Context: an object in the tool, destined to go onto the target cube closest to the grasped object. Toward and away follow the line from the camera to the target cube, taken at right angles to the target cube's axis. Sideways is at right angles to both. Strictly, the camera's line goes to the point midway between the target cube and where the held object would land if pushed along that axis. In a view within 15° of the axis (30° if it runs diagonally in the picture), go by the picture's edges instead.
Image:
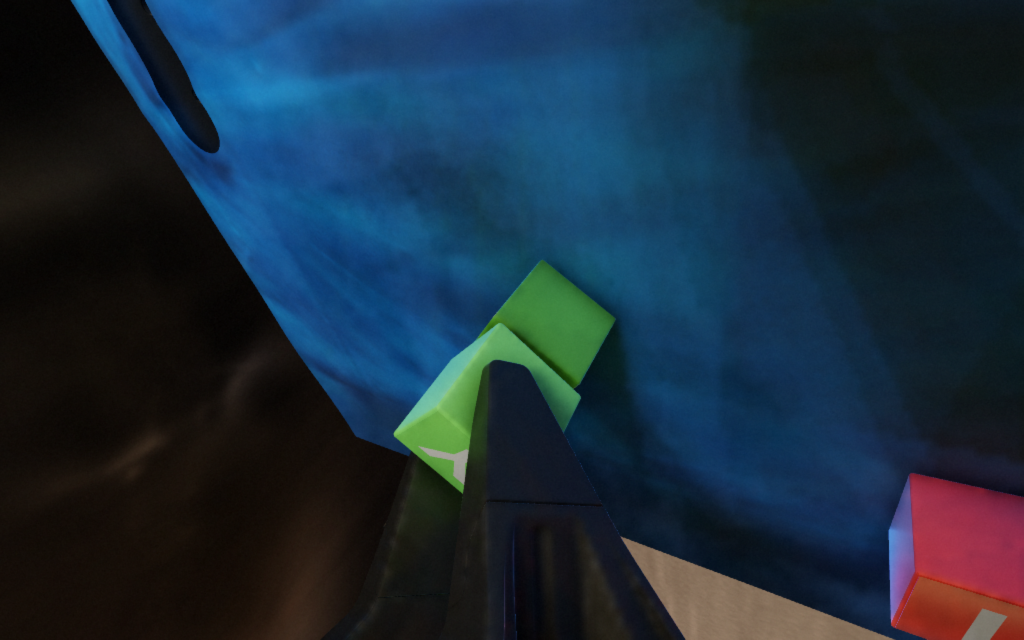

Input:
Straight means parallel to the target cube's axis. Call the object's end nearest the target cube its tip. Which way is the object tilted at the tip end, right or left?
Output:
Left
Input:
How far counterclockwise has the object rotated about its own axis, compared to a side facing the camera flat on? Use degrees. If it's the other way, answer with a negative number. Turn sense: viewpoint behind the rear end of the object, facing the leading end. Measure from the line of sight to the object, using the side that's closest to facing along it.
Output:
-16
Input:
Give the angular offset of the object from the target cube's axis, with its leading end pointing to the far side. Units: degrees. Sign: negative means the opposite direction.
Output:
-1
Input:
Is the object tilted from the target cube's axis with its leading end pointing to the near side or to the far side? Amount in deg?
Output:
Near side, 1 deg
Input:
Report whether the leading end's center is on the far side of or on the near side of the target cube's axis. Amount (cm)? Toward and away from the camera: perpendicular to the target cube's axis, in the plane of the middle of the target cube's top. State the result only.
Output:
Near side, 0.3 cm
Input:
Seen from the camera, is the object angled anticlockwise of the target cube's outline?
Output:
No
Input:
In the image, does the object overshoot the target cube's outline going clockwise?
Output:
Yes.
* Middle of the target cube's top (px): [514, 372]
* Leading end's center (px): [513, 376]
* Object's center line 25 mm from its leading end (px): [467, 446]
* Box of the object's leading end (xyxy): [451, 320, 583, 421]
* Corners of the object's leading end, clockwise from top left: [451, 358], [501, 320], [583, 396], [522, 421]
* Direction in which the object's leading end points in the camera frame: [0.46, -0.63, 0.63]
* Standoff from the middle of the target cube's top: 0.3 cm
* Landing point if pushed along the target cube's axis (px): [518, 368]
